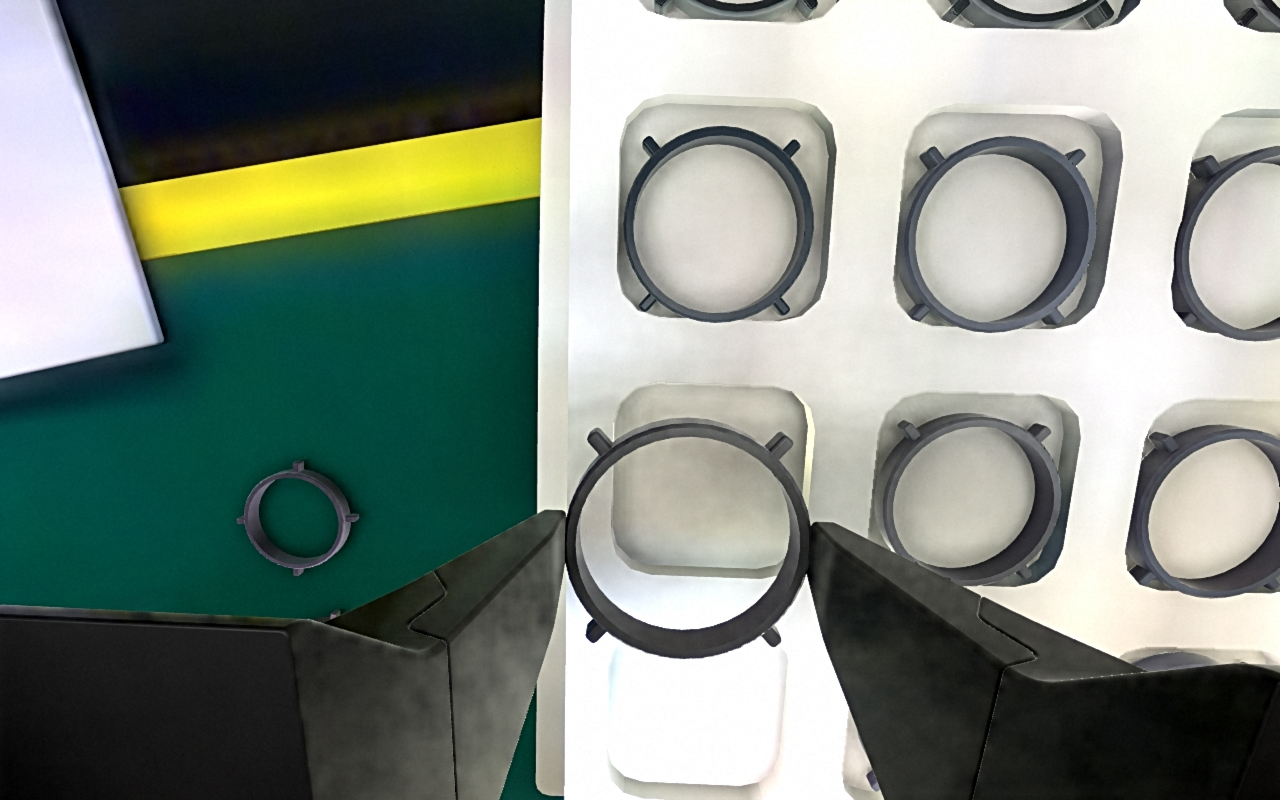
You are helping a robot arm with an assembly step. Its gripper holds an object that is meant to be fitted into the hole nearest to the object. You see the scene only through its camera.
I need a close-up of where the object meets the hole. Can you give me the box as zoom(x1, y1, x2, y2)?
zoom(490, 250, 1010, 770)
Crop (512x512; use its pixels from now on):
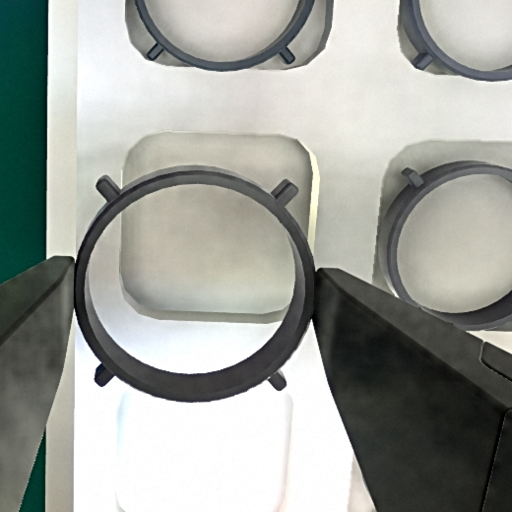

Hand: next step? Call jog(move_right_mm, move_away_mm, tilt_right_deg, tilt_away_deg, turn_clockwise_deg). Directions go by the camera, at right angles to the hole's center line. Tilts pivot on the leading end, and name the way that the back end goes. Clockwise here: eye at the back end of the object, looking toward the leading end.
jog(8.7, 3.9, 0, 0, 0)

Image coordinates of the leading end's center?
(191, 277)

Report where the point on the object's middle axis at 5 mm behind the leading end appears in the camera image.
(193, 287)

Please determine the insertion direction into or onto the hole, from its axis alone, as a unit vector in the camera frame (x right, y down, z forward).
[0.01, -0.15, 0.99]

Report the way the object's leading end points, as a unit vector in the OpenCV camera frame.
[0.00, -0.14, 0.99]

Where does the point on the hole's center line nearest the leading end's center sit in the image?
(238, 283)

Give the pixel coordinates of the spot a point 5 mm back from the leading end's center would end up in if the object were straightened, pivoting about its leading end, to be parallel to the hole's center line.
(193, 287)

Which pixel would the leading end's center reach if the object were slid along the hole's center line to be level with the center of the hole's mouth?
(181, 224)
